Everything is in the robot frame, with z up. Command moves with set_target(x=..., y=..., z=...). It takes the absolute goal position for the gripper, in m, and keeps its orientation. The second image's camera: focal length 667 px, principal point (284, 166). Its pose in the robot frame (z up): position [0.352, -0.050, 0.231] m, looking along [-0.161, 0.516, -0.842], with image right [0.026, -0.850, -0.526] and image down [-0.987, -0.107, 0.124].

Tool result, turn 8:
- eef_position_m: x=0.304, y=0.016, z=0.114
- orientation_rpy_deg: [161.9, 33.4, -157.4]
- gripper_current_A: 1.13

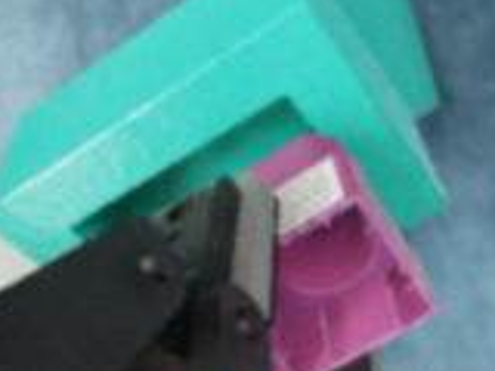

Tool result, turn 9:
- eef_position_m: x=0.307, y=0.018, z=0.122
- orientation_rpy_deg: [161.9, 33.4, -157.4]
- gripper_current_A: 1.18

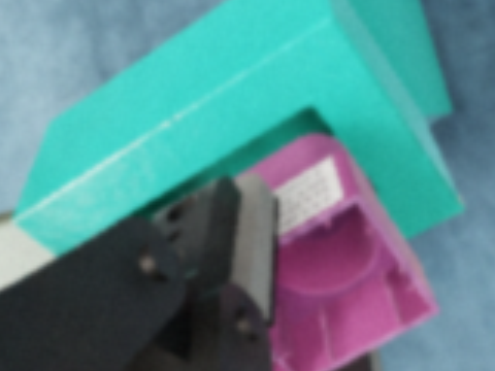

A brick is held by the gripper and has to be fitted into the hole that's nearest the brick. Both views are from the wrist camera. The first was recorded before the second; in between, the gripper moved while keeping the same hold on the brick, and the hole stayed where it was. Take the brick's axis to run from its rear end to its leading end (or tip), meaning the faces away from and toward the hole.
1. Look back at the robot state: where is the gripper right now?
x=0.307, y=0.018, z=0.122
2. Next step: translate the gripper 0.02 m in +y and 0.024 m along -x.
set_target(x=0.283, y=0.038, z=0.122)
